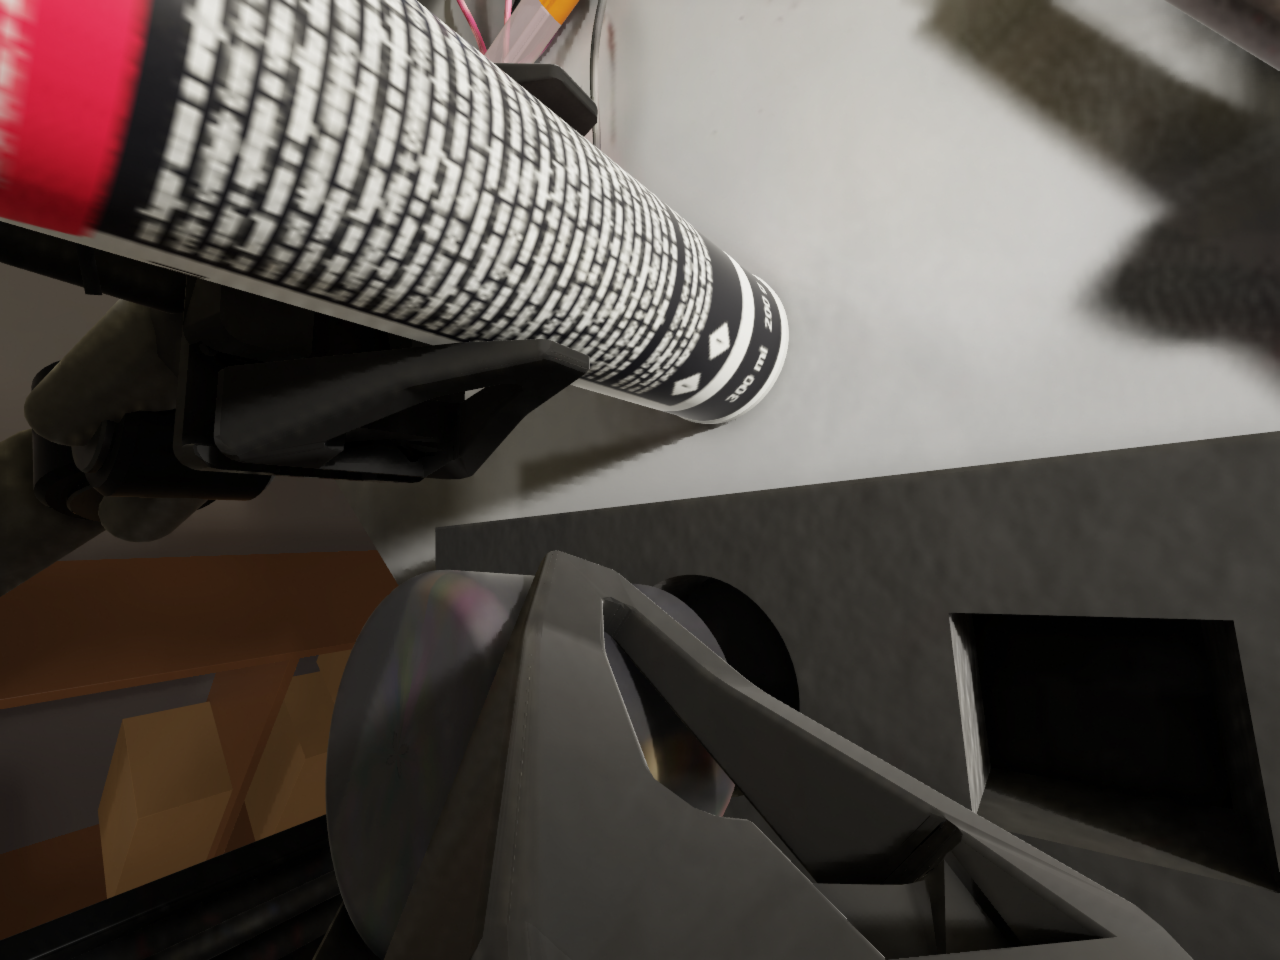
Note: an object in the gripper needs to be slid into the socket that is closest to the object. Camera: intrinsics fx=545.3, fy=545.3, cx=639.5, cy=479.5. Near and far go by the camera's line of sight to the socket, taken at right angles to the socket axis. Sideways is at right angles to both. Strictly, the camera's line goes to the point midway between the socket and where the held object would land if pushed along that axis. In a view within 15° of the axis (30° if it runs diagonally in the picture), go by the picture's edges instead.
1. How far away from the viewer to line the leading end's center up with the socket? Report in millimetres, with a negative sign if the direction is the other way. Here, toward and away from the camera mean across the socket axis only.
2.9

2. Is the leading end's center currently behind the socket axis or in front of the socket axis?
In front

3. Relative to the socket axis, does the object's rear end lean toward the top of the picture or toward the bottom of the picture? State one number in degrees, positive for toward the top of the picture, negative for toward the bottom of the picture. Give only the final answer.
8

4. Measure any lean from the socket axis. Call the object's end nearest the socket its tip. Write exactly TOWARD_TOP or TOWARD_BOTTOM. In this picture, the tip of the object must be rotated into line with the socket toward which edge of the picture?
TOWARD_TOP
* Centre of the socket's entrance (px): [696, 682]
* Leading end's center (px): [628, 713]
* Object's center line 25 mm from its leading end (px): [536, 729]
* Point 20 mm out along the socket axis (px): [650, 701]
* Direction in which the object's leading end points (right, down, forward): [0.64, 0.20, 0.74]

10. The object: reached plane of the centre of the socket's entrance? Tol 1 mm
No
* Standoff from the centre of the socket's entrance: 31.5 mm
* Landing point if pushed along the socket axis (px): [706, 680]
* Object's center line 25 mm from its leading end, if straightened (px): [538, 751]
